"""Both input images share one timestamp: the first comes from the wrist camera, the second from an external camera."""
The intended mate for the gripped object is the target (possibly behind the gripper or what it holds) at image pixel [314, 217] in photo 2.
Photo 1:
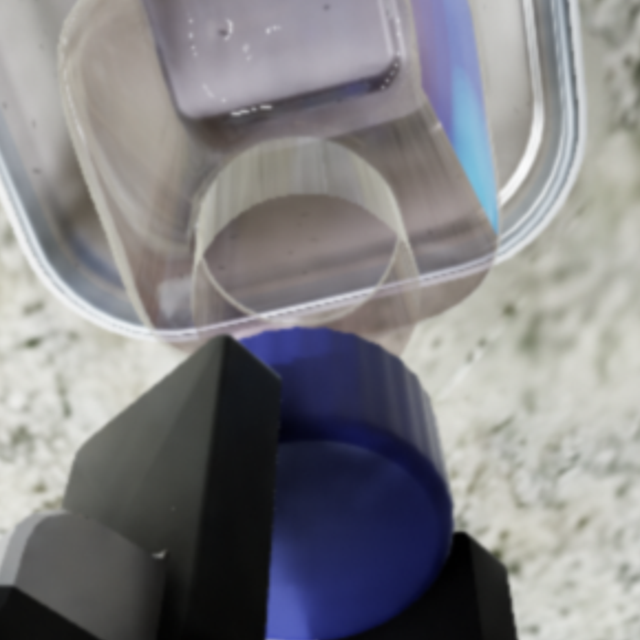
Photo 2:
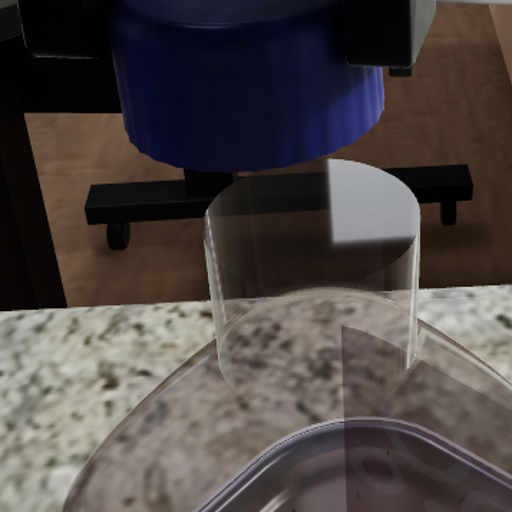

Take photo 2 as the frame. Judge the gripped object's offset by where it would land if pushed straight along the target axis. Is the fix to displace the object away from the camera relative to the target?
No

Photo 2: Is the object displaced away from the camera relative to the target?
Yes

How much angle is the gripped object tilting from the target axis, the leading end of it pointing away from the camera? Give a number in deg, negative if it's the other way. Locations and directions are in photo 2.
-4

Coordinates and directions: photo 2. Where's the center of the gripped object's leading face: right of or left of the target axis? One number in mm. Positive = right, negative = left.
-6

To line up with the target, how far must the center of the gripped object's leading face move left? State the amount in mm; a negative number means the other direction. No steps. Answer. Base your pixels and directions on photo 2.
-6

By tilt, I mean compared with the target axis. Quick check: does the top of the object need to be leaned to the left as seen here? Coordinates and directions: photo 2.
No.

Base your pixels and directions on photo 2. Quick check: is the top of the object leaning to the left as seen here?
Yes.

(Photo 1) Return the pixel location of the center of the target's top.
(306, 303)

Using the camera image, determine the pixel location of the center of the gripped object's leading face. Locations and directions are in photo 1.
(300, 446)

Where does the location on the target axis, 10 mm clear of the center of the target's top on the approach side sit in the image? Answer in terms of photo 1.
(310, 344)

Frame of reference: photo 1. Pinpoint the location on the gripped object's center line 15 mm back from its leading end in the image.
(307, 535)

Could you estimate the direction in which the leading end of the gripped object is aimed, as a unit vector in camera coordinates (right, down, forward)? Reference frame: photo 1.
[-0.08, -0.61, 0.79]

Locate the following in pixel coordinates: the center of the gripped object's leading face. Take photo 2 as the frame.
(259, 108)

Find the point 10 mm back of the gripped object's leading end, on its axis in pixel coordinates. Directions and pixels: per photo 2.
(249, 34)

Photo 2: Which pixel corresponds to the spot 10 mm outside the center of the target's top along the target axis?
(311, 148)

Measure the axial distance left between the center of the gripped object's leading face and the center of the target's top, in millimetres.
9 mm

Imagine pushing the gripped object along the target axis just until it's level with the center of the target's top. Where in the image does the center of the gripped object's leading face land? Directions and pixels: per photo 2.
(263, 165)

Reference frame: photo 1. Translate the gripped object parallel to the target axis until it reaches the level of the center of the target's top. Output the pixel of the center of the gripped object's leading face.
(297, 407)

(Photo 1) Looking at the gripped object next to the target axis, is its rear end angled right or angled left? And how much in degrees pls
0 degrees

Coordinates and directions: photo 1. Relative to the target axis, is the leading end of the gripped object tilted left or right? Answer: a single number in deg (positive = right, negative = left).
0

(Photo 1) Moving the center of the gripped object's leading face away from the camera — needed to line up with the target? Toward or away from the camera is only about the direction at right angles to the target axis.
no

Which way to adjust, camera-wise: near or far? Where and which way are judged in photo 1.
Near.
